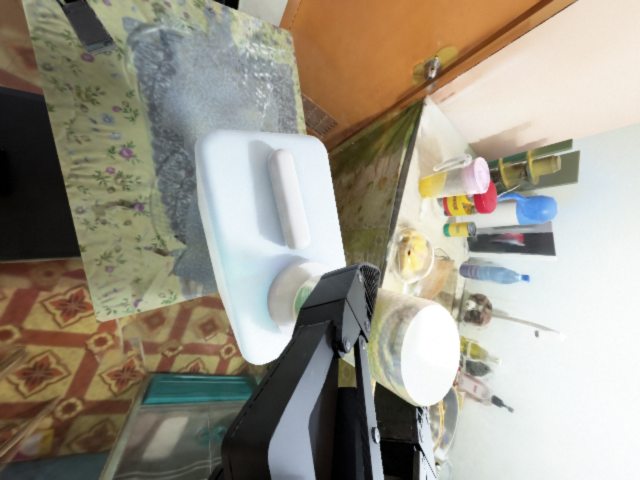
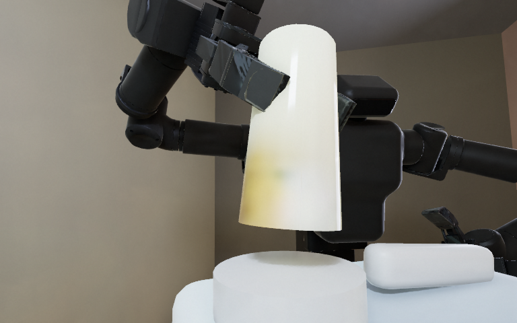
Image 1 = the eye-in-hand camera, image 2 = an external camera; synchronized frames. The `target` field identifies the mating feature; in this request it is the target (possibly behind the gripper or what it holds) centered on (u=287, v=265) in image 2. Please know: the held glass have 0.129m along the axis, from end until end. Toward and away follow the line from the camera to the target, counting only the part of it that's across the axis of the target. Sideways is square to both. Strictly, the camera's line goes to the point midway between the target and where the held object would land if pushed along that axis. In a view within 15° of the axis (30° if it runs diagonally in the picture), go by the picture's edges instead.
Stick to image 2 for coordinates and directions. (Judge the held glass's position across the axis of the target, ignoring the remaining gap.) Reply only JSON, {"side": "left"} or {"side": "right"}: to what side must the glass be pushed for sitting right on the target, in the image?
{"side": "left"}
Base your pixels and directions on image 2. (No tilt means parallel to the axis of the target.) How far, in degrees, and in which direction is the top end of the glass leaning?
4° to the right
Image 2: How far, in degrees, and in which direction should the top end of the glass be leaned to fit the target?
4° to the left
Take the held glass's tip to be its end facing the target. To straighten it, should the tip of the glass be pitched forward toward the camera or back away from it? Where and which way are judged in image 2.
The tip should be pitched back away from the camera.
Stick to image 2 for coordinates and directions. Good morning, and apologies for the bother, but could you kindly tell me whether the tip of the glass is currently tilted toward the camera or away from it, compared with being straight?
Toward
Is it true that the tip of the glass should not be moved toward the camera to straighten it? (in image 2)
Yes
